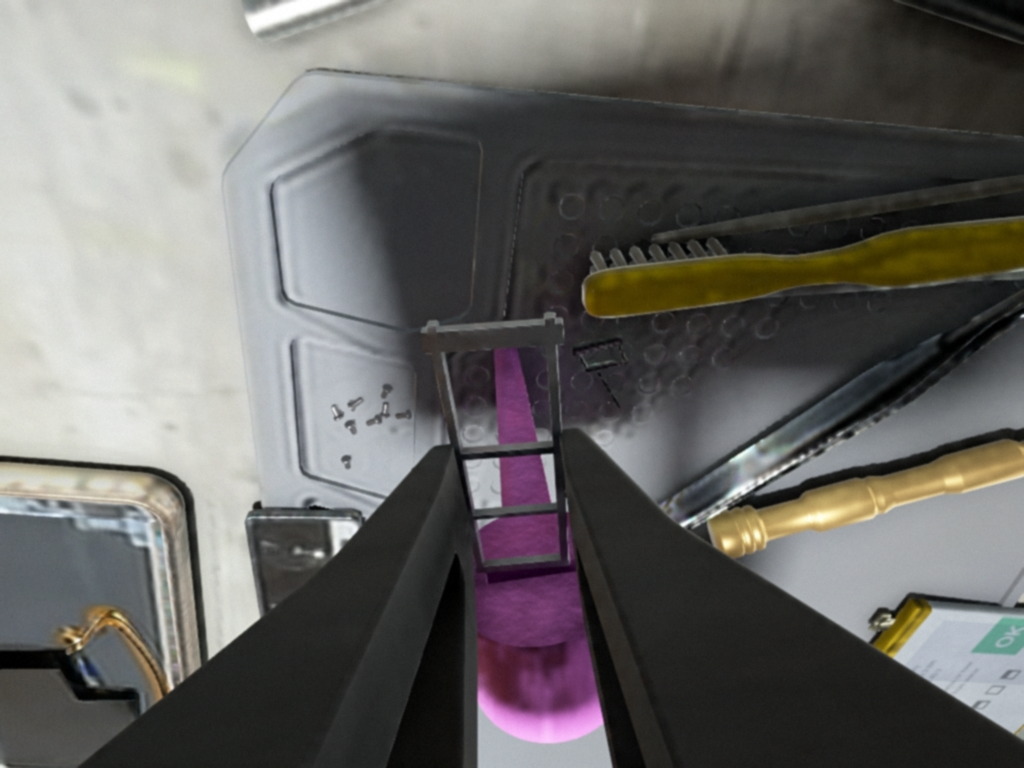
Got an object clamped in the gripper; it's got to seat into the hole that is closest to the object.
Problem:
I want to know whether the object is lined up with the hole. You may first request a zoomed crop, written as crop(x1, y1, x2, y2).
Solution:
crop(310, 210, 710, 610)
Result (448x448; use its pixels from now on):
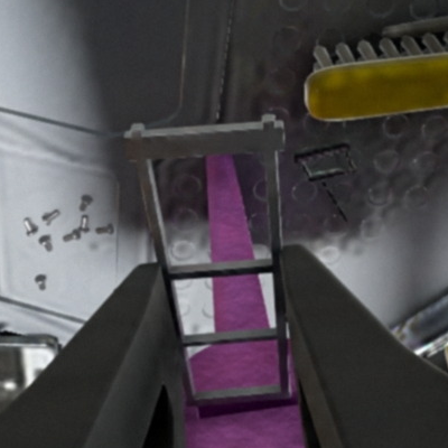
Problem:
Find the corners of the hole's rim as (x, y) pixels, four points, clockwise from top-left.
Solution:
(196, 405), (306, 389), (309, 403), (197, 419)
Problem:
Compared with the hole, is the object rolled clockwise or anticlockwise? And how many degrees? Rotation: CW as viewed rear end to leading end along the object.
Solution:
Clockwise, 7°
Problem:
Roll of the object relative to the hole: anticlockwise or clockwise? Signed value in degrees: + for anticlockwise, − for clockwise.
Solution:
-7
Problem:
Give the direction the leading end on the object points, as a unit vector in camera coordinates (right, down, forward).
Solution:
[0.11, 0.83, 0.55]
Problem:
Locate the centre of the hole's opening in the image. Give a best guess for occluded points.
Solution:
(252, 404)
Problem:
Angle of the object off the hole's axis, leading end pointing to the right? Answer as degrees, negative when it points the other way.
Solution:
-1
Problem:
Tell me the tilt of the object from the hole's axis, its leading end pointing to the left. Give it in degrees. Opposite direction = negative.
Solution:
+1
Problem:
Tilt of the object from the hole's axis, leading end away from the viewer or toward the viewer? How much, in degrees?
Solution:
0°
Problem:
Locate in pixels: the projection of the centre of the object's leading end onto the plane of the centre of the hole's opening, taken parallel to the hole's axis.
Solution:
(239, 407)
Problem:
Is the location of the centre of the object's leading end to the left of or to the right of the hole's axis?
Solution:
Left
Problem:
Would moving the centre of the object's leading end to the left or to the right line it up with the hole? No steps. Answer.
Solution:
Right
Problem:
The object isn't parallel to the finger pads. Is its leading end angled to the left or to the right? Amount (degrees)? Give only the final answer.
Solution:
Left, 1°
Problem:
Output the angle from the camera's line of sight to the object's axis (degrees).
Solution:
42°
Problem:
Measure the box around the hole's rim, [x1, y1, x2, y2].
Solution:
[196, 389, 309, 419]
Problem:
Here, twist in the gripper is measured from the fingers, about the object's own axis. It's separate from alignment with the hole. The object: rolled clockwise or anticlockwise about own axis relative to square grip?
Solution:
Clockwise
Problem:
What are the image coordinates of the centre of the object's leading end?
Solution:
(238, 402)
